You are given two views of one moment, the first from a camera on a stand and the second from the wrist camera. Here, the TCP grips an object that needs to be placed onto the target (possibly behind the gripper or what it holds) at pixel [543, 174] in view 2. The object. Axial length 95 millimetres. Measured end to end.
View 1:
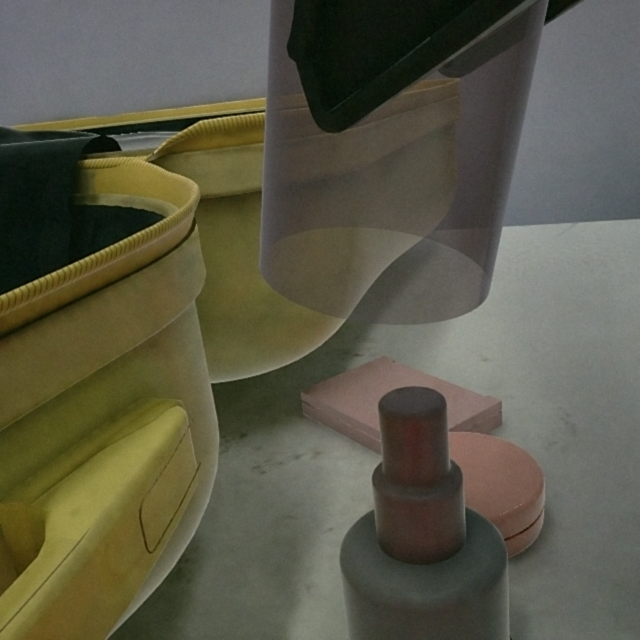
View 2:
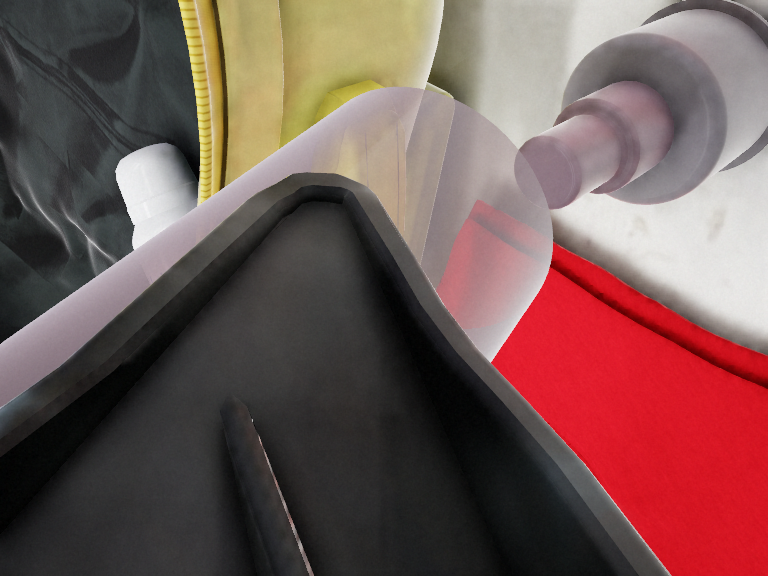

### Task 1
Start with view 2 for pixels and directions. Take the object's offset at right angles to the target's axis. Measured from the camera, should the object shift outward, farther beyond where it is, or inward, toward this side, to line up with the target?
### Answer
Inward
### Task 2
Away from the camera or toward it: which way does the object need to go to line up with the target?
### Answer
toward
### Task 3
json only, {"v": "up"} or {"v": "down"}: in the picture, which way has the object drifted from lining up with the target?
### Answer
{"v": "up"}
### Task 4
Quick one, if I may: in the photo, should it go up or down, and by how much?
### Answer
Down, 3.9 mm
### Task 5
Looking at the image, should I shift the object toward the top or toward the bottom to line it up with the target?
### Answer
Shift it toward the bottom of the image.
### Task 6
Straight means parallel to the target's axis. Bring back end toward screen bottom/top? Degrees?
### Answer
Toward screen top, 12°
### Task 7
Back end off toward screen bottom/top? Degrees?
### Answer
Toward screen bottom, 12°
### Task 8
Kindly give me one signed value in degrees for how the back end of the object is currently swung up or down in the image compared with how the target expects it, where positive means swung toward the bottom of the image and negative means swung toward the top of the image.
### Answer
+12°
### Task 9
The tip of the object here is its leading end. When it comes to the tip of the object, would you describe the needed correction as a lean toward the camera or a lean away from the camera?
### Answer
Toward
